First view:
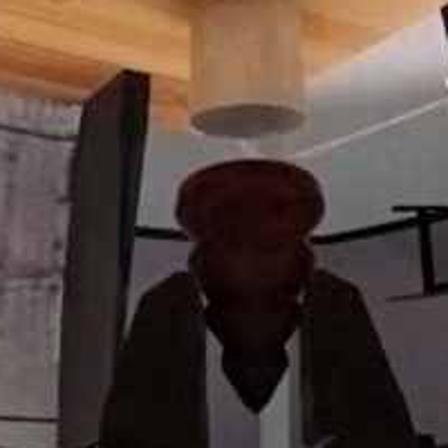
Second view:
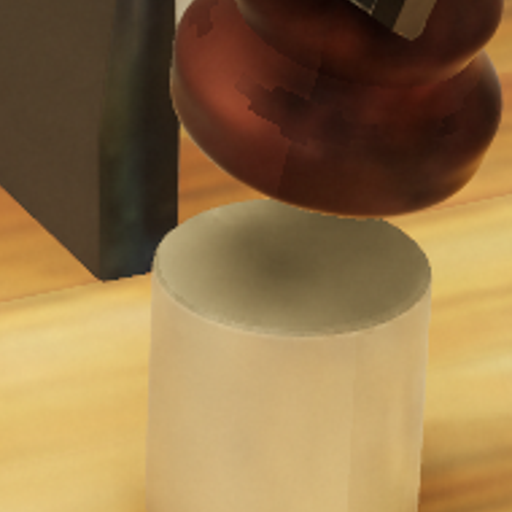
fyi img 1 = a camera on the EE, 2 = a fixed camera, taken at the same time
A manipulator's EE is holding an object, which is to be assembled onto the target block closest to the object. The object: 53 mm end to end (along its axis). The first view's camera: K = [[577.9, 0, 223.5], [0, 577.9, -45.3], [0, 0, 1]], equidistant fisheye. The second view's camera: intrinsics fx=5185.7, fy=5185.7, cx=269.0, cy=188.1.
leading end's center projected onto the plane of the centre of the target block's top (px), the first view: (247, 121)
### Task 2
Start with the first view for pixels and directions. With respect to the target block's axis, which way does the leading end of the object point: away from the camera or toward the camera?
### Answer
away
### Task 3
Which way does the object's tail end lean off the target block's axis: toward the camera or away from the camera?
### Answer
toward
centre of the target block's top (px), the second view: (293, 261)
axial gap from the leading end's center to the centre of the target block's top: 14.9 mm
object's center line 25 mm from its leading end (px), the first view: (252, 287)
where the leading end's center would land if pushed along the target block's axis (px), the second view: (313, 267)
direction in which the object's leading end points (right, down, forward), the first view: [-0.01, -0.69, 0.73]
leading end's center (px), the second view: (320, 138)
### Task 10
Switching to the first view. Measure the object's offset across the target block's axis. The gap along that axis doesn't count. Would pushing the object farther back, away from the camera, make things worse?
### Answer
No
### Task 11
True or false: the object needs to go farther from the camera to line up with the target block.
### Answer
True
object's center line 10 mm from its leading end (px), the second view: (343, 57)
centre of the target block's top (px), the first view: (247, 124)
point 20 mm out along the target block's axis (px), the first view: (249, 205)
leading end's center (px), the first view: (248, 182)
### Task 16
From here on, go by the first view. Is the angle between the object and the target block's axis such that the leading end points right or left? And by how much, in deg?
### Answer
1° left
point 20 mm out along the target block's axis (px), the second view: (301, 87)
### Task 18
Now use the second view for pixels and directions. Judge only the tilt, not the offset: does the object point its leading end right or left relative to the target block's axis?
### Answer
left
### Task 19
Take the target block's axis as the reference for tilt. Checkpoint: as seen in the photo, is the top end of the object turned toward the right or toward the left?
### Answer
right
